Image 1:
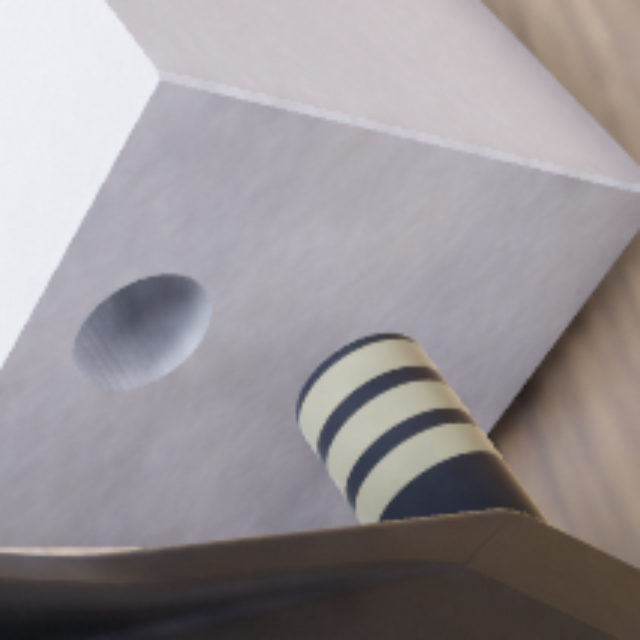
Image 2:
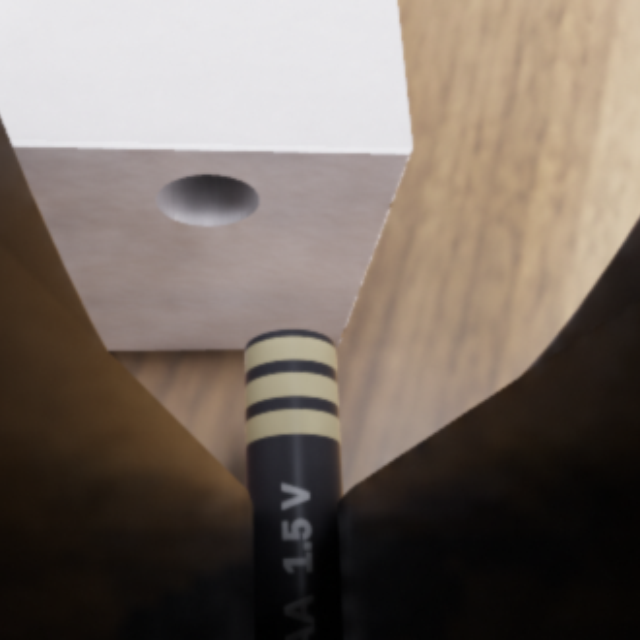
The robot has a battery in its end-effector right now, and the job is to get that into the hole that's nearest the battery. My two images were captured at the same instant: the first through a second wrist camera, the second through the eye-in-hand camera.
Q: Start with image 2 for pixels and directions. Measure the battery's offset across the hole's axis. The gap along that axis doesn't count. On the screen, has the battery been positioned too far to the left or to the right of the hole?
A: It has been positioned too far to the right.
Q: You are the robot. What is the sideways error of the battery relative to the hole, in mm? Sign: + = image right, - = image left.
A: +9 mm
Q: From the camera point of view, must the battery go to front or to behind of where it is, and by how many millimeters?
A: To front, 6 mm
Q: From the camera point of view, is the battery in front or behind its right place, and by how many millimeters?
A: Behind, 6 mm
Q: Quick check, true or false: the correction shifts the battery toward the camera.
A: True
